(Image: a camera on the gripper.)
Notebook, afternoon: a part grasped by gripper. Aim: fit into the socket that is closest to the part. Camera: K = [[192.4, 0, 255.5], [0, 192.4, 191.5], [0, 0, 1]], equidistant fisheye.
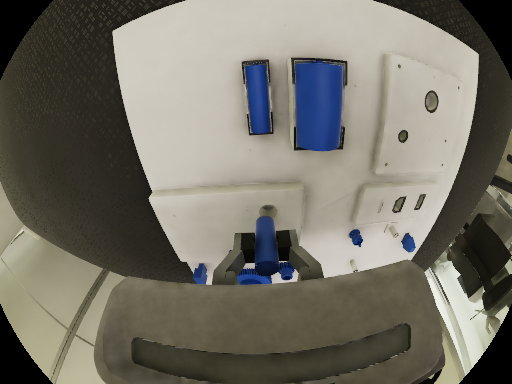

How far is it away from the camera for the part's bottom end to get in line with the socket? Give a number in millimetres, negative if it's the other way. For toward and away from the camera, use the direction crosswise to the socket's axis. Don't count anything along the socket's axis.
4.4
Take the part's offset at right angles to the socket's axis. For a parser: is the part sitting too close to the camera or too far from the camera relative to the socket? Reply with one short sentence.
It is too close to the camera.
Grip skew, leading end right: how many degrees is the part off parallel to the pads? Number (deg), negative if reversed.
0
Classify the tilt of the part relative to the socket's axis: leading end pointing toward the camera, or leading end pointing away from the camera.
Away
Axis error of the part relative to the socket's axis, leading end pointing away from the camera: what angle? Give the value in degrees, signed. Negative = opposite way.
6
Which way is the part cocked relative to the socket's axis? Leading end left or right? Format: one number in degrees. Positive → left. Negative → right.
1
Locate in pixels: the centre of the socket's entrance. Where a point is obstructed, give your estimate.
(268, 212)
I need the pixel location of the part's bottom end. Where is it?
(265, 223)
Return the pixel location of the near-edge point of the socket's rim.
(268, 204)
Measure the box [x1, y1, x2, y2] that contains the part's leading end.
[255, 215, 274, 230]
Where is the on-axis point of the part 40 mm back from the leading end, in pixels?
(266, 259)
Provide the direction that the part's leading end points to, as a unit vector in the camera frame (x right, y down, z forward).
[0.01, -0.47, 0.88]
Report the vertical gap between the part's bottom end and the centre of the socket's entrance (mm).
19.3 mm
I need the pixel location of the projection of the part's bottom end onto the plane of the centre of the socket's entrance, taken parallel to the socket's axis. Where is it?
(264, 208)
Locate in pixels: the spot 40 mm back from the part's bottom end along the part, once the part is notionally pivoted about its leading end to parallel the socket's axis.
(265, 262)
